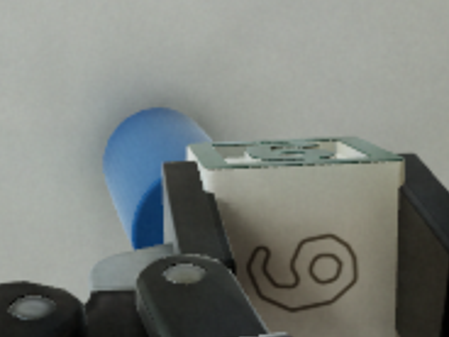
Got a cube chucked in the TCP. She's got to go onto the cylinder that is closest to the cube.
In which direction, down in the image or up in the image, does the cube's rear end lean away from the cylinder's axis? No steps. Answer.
up

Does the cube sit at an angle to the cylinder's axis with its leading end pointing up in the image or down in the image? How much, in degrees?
down, 6°

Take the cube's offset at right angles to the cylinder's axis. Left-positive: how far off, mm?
-6.0 mm

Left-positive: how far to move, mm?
6.0 mm

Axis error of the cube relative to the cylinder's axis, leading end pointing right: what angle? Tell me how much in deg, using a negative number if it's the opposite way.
5

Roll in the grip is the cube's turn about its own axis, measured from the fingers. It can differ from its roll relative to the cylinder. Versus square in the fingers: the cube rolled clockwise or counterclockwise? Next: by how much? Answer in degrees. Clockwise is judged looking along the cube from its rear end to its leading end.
0°

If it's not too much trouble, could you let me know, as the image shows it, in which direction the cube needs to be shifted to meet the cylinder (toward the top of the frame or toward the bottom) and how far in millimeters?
Toward the bottom of the frame, 11.8 mm

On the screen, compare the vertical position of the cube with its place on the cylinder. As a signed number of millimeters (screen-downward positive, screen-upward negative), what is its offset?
-11.8 mm

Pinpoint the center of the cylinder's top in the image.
(199, 230)

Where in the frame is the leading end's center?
(270, 223)

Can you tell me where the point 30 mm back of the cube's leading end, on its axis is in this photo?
(305, 264)

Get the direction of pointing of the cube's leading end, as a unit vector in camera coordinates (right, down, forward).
[-0.01, -0.23, 0.97]

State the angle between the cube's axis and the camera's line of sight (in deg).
15°

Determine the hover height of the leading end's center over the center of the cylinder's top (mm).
32.4 mm

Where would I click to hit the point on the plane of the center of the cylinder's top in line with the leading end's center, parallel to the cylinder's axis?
(229, 175)
